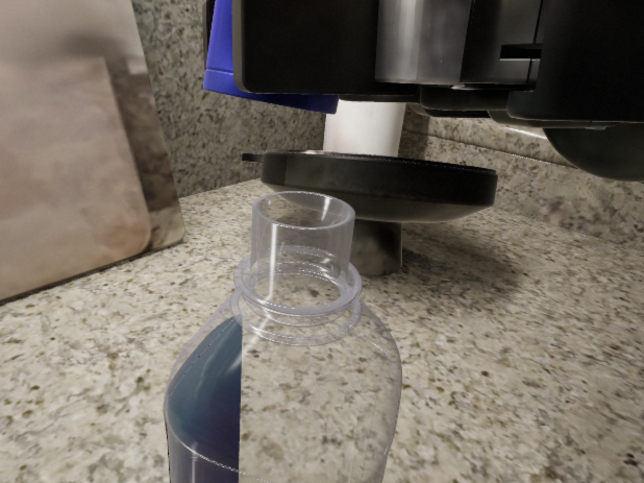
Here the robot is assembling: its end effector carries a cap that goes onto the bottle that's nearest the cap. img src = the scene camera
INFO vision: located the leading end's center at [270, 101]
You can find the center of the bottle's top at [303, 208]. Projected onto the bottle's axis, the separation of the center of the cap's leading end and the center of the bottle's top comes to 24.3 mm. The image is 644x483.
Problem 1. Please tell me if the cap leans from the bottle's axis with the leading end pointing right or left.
left
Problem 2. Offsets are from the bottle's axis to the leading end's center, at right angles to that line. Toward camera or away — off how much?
4.0 mm away from the camera.
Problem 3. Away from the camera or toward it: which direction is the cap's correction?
Toward the camera.
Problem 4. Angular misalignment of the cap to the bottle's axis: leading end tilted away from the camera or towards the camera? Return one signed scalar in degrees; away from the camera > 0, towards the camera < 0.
-8
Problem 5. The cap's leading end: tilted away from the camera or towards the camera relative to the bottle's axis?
towards
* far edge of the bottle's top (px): [303, 191]
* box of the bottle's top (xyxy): [252, 191, 354, 230]
